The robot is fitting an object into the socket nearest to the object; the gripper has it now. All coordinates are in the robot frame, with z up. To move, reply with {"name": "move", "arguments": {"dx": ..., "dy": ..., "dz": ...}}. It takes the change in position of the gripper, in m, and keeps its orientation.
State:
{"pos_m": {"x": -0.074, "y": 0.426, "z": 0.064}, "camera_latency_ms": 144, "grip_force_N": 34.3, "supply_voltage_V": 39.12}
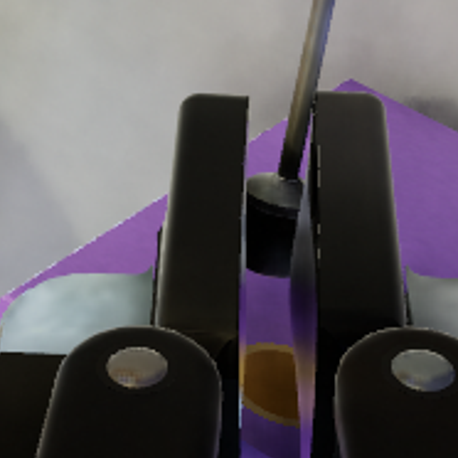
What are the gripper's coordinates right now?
{"x": -0.074, "y": 0.426, "z": 0.064}
